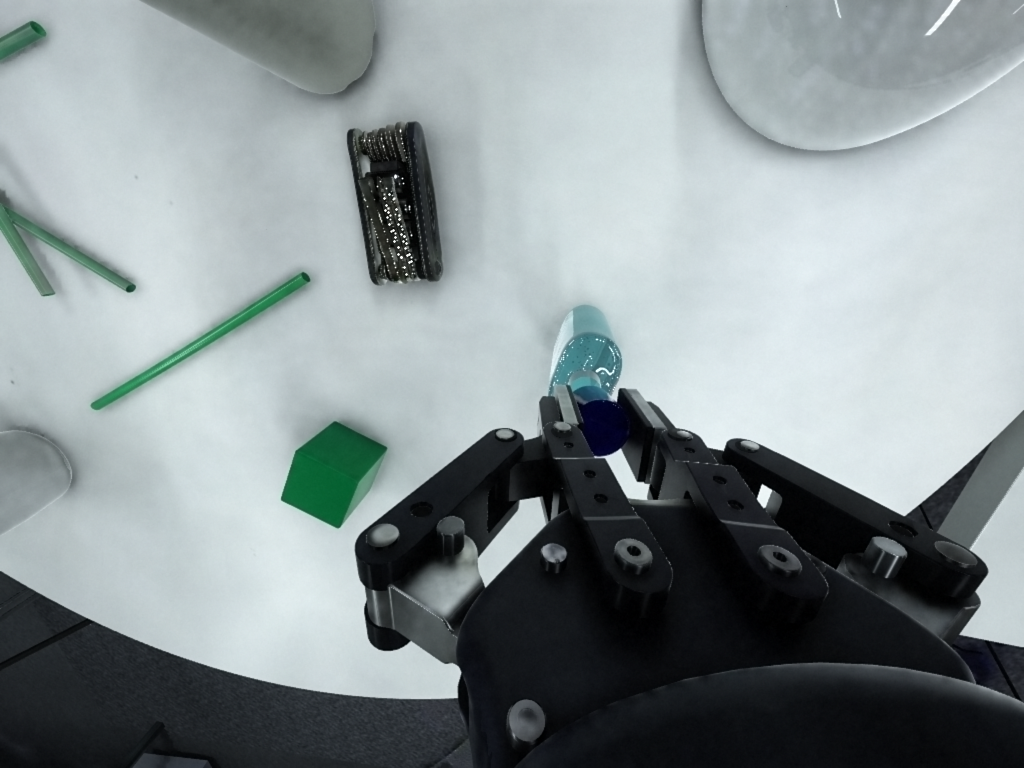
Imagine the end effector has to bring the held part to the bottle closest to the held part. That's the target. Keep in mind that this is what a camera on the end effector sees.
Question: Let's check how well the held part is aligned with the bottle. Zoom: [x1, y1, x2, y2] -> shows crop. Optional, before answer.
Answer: [530, 320, 660, 450]
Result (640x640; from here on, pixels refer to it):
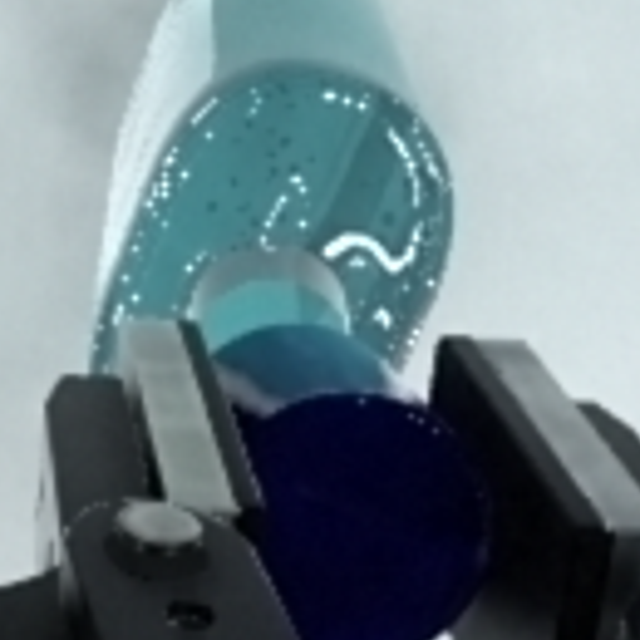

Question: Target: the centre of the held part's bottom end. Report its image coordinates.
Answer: [289, 440]

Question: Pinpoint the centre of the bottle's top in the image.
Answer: [265, 318]

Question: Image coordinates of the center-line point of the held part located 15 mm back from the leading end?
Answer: [319, 491]

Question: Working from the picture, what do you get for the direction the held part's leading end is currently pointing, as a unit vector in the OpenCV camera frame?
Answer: [0.03, -0.22, 0.98]

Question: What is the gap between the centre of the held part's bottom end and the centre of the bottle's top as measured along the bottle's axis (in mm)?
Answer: 16

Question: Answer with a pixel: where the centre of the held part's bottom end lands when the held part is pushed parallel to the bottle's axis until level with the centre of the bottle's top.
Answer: [283, 377]

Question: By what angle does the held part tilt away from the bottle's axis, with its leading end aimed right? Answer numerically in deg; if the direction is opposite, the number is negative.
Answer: -8

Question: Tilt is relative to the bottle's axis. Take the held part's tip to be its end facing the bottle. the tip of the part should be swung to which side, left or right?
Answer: right

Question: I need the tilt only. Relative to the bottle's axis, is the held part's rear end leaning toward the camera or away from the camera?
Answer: Toward

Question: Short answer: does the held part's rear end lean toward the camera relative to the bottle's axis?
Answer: Yes

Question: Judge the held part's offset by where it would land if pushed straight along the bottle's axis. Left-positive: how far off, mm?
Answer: -1 mm

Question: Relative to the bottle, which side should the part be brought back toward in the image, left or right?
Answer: Left

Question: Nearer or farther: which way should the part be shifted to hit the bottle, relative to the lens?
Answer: Nearer

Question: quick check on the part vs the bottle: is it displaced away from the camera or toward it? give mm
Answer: away from the camera, 6 mm
